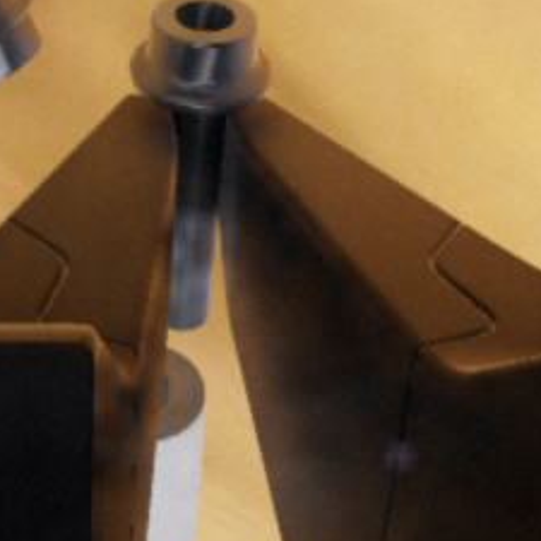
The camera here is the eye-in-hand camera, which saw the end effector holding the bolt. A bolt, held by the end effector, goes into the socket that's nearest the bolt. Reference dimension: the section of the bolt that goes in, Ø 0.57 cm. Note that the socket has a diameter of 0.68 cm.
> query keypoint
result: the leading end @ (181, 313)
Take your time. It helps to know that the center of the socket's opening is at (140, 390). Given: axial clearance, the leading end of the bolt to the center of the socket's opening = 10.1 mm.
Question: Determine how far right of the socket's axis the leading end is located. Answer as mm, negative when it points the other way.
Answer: 4.0
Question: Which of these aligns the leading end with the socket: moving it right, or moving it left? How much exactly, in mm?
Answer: left, 4.0 mm
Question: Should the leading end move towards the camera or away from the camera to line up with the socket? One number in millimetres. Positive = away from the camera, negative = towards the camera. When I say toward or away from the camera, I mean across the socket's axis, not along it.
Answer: -1.8
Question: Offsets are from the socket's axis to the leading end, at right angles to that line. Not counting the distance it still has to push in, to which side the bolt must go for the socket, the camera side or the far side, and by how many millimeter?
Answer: To the camera side, 1.8 mm.
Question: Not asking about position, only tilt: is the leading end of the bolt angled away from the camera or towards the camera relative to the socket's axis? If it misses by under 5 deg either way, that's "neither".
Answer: neither
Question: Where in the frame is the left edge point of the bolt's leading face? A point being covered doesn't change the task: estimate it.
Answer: (154, 311)
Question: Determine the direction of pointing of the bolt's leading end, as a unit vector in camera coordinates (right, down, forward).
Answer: [-0.03, 0.84, 0.54]
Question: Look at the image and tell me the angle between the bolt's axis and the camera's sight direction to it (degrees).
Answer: 45 deg
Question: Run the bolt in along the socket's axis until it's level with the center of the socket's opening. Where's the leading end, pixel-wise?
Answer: (177, 379)
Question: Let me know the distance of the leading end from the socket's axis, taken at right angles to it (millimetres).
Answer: 4.4 mm
